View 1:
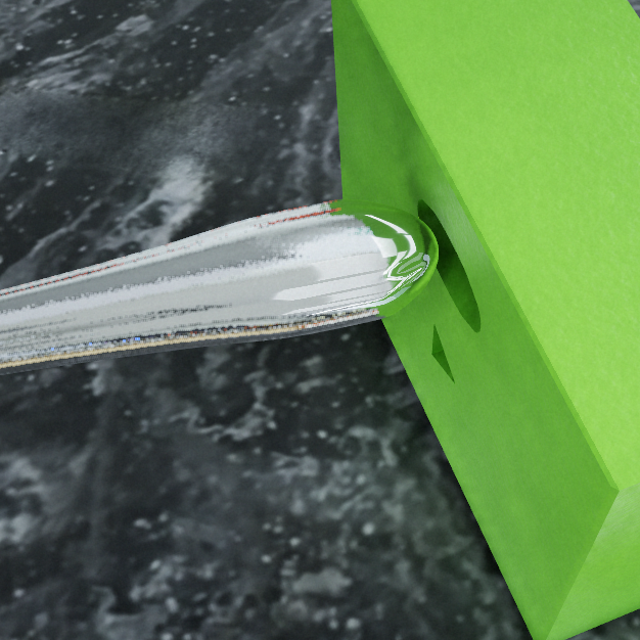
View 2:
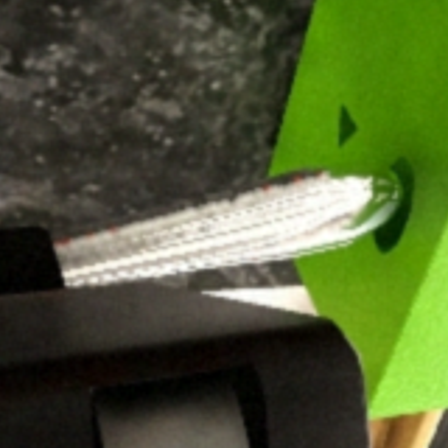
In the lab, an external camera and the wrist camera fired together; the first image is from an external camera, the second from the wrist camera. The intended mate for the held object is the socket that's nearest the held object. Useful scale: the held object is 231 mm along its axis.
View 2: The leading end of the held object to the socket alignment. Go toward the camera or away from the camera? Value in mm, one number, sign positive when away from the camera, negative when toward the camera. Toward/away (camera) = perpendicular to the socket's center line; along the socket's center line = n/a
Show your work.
View 2: leading end at [397, 193], socket at [392, 206]
View 1: leading end at [434, 242], socket at [448, 265]
Let g be the gap along the axis, d the offset away from view 2's camera, and s the offset downward in view 2
s ≈ -2.7 mm
In view 2 it looks -1.2 mm out along the axis: 0.88 g + 0.48 d = -1.2
In view 1 it looks -4.1 mm across the axis (down is positive): 0.95 d + 0.32 s = -4.1
Solving: g = 0.5 mm, d = -3.4 mm
=> +3.4
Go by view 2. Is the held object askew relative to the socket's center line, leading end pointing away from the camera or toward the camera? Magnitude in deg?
Away, 8°
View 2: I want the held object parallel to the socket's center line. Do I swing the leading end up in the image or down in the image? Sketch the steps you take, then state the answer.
Leading end at [397, 193]
50 mm back along its center line: [185, 232]
If it were straight, that would be at [169, 201]
The difference has a component of 31.0 px down in the image
At about 5.3 px/mm, that's 31.0 / 5.3 = 5.8 mm
Its rear end leans asin(5.8 / 50) = 7° that way, so its leading end points up in the image
=> Down
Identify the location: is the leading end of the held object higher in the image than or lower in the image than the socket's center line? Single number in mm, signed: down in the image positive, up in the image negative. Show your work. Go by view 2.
Leading end at [397, 193], socket at [392, 206]
Gap along the axis ≈ 0.5 mm
Pushed straight in, it lands at [399, 193]
Its miss has a component of 12.6 px up in the image
Scale that way ≈ 4.63 px/mm
Offset = 12.6 / 4.63 = 2.7 mm
=> -2.7
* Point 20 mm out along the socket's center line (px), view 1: [329, 307]
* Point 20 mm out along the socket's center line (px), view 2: [308, 210]
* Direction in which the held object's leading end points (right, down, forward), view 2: [0.81, -0.13, 0.57]
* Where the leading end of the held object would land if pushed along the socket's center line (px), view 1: [437, 241]
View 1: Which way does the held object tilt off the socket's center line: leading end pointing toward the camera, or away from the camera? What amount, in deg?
Away, 9°
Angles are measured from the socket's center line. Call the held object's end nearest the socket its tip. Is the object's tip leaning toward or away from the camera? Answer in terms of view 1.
It's leaning away from the camera.
